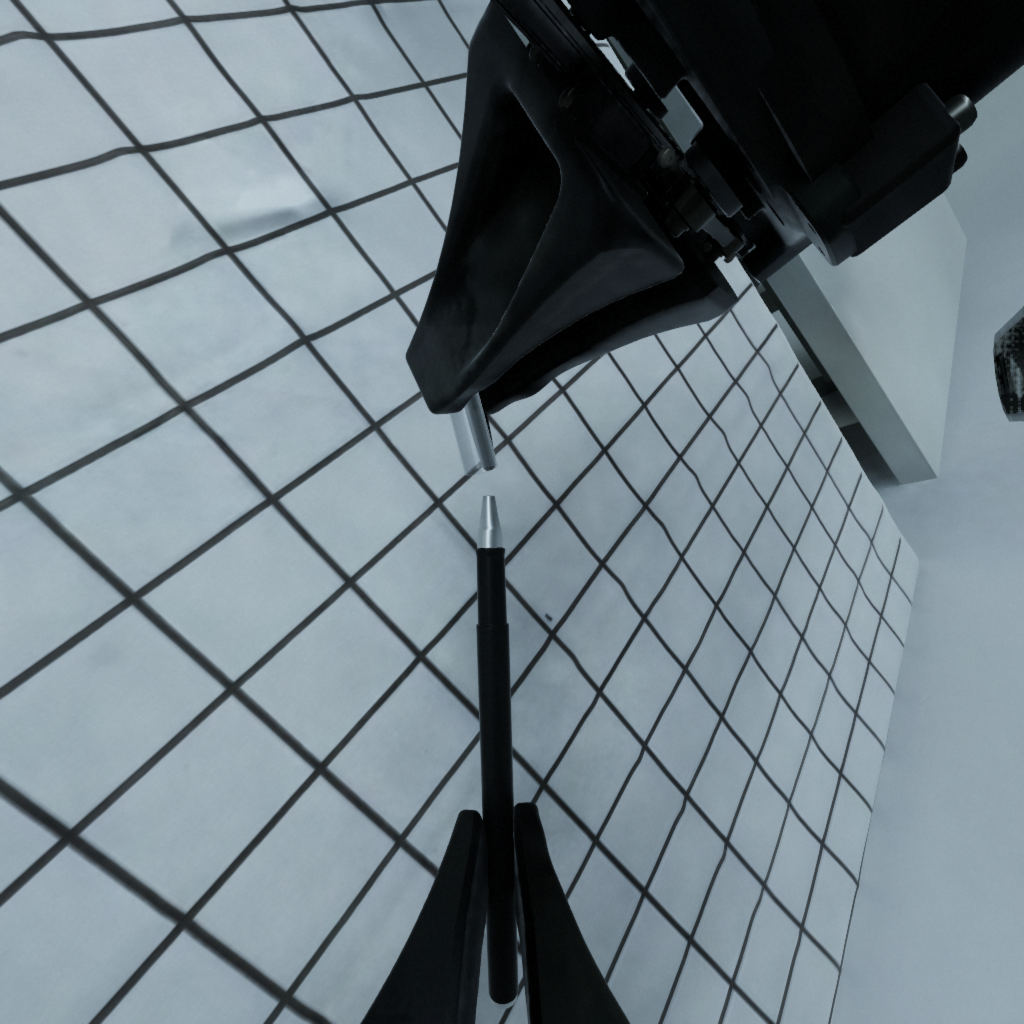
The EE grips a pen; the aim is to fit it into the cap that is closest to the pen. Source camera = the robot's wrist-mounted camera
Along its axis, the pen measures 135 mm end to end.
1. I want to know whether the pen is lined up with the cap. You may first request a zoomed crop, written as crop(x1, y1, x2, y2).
crop(400, 440, 570, 610)
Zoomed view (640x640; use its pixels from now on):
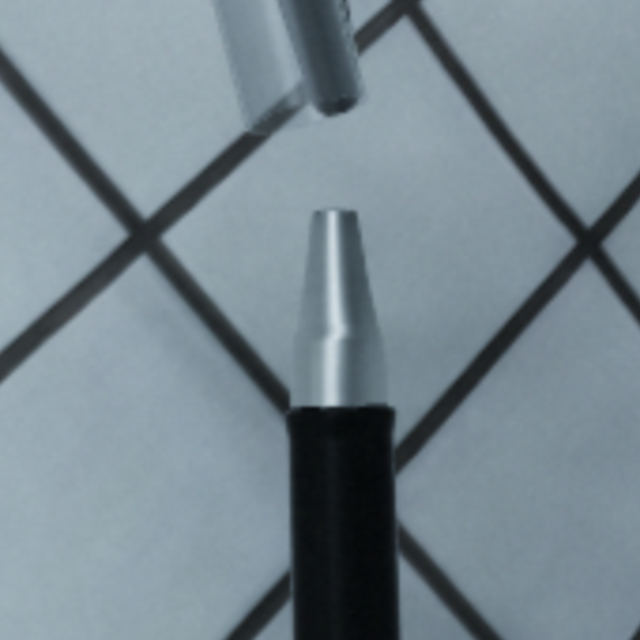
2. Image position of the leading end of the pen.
[334, 210]
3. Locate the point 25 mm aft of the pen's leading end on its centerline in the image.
[344, 536]
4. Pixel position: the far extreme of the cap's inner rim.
[309, 124]
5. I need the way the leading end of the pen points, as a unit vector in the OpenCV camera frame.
[-0.03, -1.00, 0.09]
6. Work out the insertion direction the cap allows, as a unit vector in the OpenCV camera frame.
[-0.25, -0.97, 0.06]
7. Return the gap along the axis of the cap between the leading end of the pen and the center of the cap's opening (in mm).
7.3 mm
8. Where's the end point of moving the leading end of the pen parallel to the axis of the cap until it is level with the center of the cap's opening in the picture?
[310, 119]
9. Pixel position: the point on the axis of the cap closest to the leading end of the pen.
[330, 207]
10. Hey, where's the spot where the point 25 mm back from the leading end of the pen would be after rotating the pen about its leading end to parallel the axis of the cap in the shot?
[416, 525]
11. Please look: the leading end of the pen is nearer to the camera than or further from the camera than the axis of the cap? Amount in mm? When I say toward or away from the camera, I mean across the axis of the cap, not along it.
Further, 2.4 mm
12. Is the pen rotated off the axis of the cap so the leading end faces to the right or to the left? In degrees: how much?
Right, 13 degrees
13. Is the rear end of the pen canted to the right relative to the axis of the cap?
No
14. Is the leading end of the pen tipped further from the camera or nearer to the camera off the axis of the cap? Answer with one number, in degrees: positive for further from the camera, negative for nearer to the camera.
1
